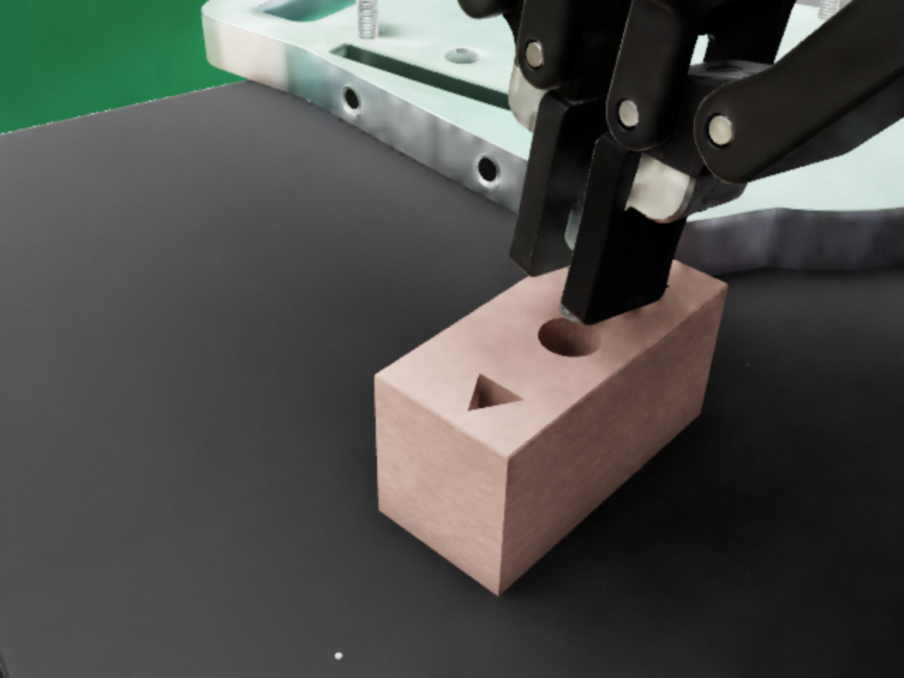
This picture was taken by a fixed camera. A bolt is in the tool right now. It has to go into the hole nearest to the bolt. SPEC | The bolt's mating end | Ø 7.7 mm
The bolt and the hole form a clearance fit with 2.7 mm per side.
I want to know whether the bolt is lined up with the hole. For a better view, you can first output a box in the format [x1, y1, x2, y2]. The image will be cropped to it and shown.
[520, 240, 670, 390]
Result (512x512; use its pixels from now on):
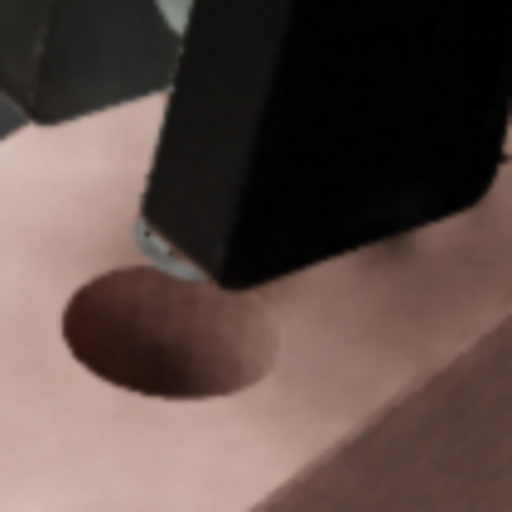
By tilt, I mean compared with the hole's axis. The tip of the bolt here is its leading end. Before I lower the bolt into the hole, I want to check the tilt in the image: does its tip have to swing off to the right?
Yes
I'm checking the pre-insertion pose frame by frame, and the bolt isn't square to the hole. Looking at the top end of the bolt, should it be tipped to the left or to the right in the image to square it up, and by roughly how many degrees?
To the left, about 7°
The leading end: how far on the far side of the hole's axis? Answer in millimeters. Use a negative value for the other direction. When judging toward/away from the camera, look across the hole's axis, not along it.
8
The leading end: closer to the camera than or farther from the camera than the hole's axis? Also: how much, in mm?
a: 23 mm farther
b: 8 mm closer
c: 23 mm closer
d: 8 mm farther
d
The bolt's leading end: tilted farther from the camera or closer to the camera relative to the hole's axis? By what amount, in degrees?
1 degree farther
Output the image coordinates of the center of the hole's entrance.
(173, 330)
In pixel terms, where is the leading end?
(195, 242)
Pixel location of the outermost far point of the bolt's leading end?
(200, 204)
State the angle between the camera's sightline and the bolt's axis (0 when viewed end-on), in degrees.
54
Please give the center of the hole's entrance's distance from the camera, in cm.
21.2 cm
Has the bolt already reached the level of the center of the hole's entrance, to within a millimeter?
yes
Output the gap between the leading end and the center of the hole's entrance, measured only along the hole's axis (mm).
1
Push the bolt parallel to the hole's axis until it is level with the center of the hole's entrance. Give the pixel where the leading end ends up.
(194, 251)
